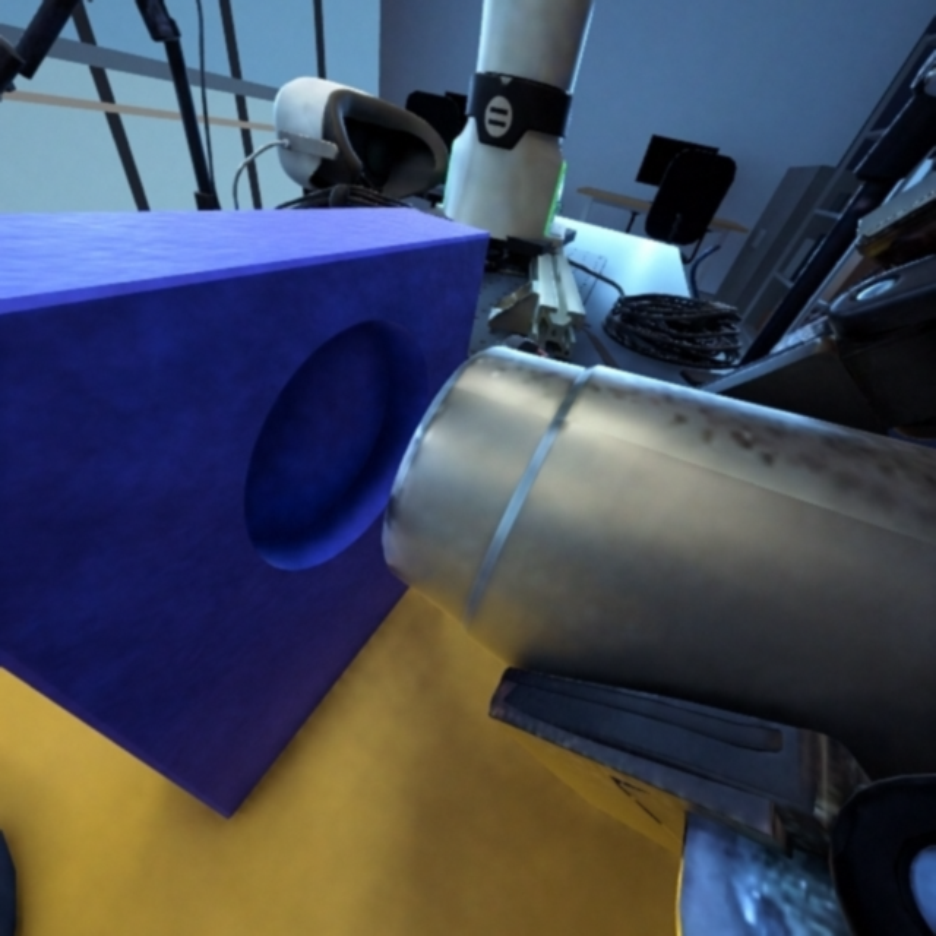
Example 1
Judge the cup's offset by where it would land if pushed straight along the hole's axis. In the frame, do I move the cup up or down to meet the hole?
down

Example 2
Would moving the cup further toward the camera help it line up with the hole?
Yes
